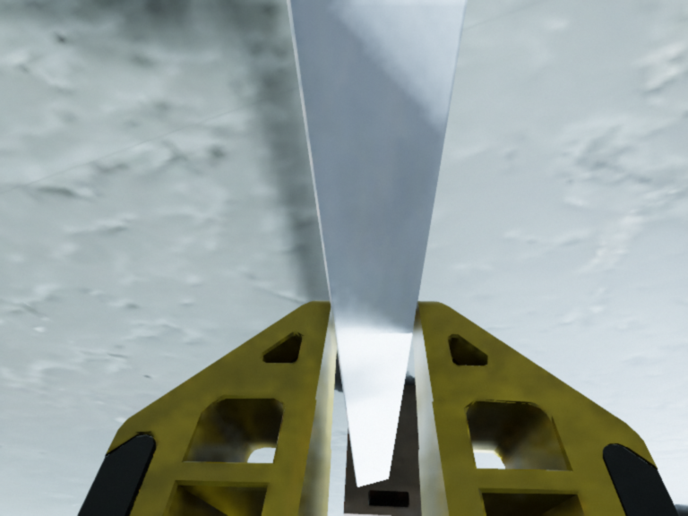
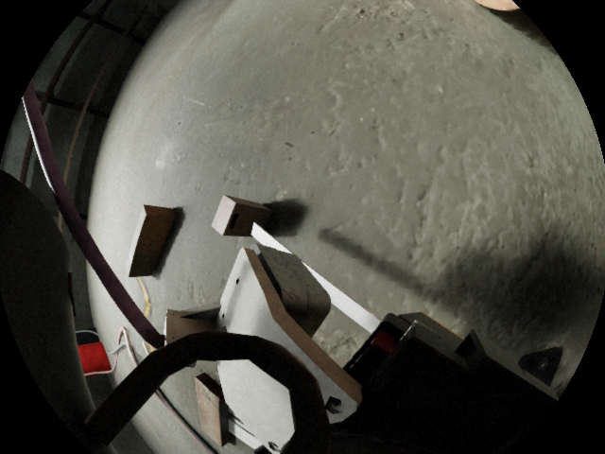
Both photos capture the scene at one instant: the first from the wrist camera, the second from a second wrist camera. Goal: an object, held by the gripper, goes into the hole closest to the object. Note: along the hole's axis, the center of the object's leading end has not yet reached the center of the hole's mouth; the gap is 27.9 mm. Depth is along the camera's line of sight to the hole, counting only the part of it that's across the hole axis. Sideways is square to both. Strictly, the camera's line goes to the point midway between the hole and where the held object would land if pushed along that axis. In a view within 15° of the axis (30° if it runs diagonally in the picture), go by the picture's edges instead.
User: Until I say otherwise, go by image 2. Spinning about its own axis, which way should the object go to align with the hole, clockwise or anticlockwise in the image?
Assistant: It should go clockwise.
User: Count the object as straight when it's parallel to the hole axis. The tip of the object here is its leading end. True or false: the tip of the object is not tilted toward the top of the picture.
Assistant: False
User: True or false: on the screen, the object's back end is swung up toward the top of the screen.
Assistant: False
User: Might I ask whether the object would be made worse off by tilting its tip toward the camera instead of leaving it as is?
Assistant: No
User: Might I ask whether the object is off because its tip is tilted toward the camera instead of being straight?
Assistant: No
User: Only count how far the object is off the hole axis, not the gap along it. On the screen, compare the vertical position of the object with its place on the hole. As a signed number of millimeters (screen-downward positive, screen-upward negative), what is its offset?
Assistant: -7 mm
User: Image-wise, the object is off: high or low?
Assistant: High
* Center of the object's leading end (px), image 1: [372, 480]
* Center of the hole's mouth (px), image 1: [388, 498]
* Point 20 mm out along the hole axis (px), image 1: [388, 487]
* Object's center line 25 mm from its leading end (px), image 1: [372, 470]
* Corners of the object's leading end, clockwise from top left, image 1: [356, 482], [387, 474], [388, 478], [357, 487]
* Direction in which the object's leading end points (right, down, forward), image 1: [0.04, 0.49, 0.87]
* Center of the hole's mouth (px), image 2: [233, 221]
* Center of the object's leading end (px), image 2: [253, 228]
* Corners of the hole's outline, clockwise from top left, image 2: [234, 213], [239, 214], [232, 230], [227, 229]
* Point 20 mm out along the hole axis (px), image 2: [245, 230]
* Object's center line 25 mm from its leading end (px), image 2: [268, 241]
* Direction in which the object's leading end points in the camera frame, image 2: [-0.70, -0.48, 0.53]
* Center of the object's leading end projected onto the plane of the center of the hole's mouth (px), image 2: [236, 216]
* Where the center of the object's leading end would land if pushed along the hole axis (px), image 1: [373, 497]
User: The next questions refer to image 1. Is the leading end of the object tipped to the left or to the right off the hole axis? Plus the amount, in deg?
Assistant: 1° left
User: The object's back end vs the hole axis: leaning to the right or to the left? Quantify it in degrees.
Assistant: 1° right
